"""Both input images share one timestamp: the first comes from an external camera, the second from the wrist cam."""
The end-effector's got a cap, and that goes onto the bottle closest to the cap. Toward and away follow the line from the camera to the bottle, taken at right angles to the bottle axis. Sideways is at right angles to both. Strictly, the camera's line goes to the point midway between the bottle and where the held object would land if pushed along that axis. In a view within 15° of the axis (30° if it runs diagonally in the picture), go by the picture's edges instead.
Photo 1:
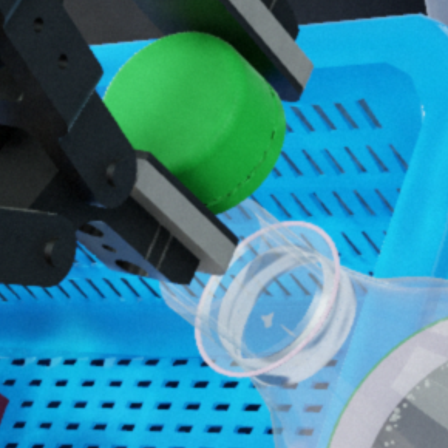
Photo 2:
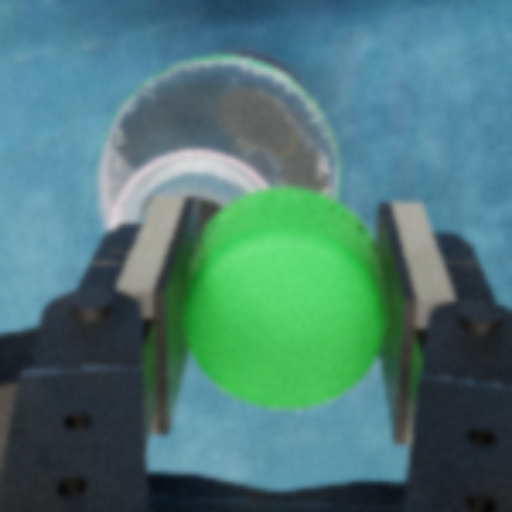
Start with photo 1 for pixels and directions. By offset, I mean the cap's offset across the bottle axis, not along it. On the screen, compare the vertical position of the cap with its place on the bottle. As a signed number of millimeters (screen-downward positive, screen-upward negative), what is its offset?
-15.1 mm
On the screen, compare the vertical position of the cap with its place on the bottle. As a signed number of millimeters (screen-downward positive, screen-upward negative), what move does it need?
+15.1 mm
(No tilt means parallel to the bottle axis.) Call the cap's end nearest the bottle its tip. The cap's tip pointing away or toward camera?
away
